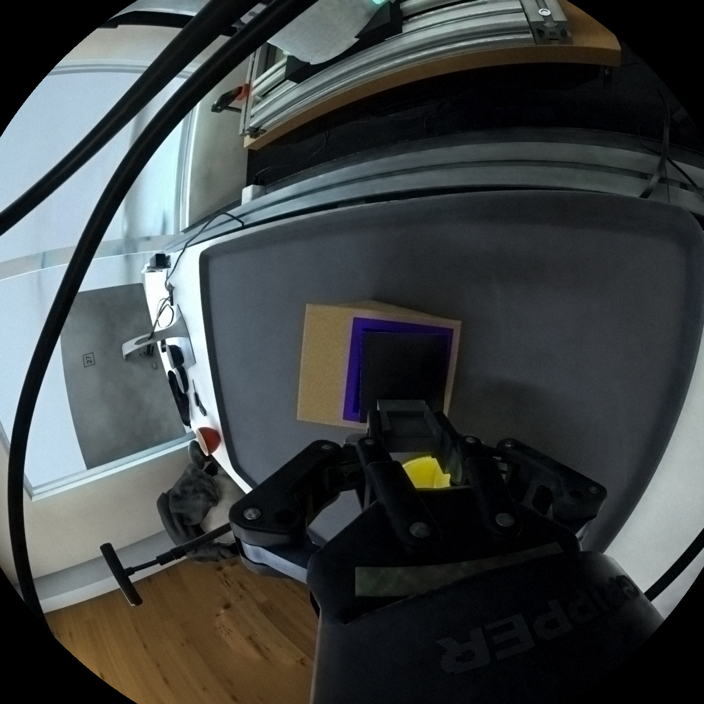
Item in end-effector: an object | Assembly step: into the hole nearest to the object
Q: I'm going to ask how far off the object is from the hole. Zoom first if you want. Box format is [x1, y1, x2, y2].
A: [310, 270, 480, 440]
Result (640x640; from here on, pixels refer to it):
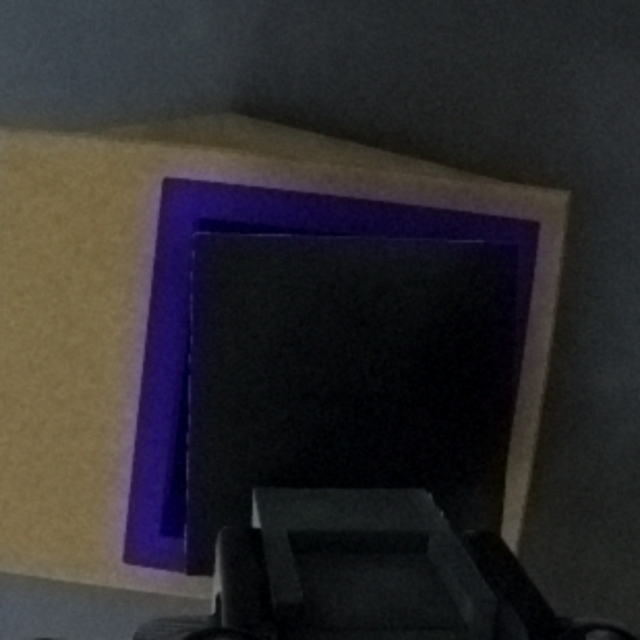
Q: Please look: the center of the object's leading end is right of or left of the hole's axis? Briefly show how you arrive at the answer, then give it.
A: Leading end at (349, 405), hole at (331, 398)
Gap along the axis ≈ 14.2 mm
Pushed straight in, it lands at (342, 392)
Its miss has a component of 11.3 px right
Scale that way ≈ 5.13 px/mm
Offset = 11.3 / 5.13 = 2.2 mm
Answer: right
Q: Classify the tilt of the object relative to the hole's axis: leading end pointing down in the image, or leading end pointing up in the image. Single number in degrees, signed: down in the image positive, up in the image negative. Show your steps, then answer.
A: Leading end at (349, 405)
50 mm back along its center line: (403, 496)
If it were straight, that would be at (385, 473)
The difference has a component of 23.8 px down in the image
At about 7.14 px/mm, that's 23.8 / 7.14 = 3.3 mm
Its back end leans asin(3.3 / 50) = 4° that way, so its leading end points up in the image
Answer: -4
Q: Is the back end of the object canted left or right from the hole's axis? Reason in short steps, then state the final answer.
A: Leading end at (349, 405)
50 mm back along its center line: (403, 496)
If it were straight, that would be at (385, 473)
The difference has a component of 20.0 px right
At about 7.27 px/mm, that's 20.0 / 7.27 = 2.8 mm
Its back end leans asin(2.8 / 50) = 3° that way, so its leading end points left
Answer: right
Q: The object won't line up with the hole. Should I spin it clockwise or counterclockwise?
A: Spin it 5° clockwise.
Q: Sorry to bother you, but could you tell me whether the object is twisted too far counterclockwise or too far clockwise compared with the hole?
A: Counterclockwise
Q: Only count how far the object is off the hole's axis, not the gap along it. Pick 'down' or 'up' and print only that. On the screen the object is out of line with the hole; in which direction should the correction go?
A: down
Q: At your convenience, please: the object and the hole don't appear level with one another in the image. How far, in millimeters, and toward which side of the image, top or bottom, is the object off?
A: Toward the top, 1.3 mm
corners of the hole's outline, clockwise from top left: (194, 216), (503, 253), (456, 568), (158, 537)
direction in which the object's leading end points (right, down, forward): [0.03, -0.16, 0.99]
